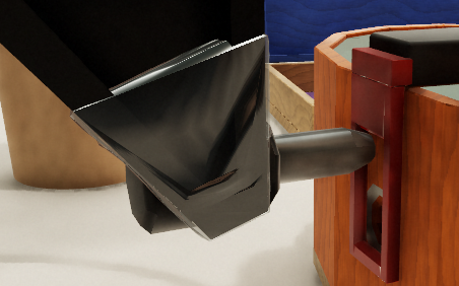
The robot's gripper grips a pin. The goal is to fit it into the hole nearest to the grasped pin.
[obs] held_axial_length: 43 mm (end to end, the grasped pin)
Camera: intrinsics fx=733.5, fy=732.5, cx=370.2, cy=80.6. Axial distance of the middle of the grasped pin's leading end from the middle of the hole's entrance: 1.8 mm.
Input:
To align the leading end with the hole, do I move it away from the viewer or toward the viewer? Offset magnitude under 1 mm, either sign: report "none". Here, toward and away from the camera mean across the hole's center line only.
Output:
Away
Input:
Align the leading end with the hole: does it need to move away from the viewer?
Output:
Yes
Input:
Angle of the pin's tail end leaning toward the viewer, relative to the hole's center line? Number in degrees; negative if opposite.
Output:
1
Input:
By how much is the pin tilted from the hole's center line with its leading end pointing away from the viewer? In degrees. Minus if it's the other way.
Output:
1
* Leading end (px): (369, 147)
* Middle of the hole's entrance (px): (368, 193)
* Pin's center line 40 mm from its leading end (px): (153, 175)
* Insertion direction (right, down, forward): [0.88, -0.08, 0.48]
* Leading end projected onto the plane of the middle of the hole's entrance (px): (378, 146)
